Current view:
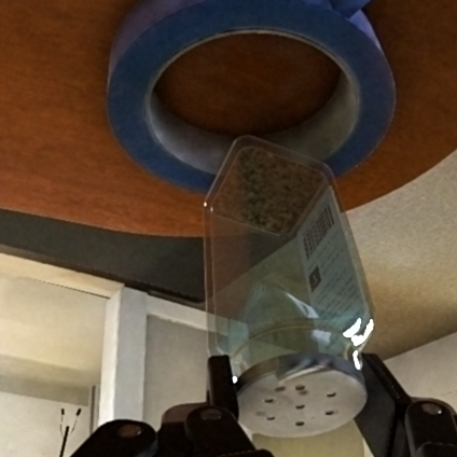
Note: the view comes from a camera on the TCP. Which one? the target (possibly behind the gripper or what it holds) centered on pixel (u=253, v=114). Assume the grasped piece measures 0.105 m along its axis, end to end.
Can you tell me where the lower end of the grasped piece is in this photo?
(265, 185)
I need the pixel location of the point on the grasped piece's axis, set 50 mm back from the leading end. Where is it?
(278, 269)
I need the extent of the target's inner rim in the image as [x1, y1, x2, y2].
[149, 32, 354, 178]
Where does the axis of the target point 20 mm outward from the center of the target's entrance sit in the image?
(257, 151)
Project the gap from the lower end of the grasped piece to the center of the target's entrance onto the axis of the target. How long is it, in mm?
8.6 mm
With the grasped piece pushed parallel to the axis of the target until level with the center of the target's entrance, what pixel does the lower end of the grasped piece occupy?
(263, 170)
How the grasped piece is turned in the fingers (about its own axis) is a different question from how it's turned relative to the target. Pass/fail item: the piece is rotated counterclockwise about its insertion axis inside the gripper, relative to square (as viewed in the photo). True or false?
False
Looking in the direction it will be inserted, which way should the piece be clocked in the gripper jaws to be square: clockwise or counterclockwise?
Counterclockwise
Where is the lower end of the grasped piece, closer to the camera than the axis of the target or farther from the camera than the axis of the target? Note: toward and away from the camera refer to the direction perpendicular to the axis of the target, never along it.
farther
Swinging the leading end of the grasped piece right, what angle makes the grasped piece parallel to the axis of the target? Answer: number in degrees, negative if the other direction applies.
2
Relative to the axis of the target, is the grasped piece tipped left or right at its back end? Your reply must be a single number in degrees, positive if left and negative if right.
-2
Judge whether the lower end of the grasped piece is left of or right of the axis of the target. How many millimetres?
right, 1.9 mm
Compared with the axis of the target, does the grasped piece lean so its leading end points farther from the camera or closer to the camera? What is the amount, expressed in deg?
farther, 14 degrees
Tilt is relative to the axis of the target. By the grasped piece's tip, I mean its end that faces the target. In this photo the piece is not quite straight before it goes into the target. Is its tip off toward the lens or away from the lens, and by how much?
Away from the lens, 14°
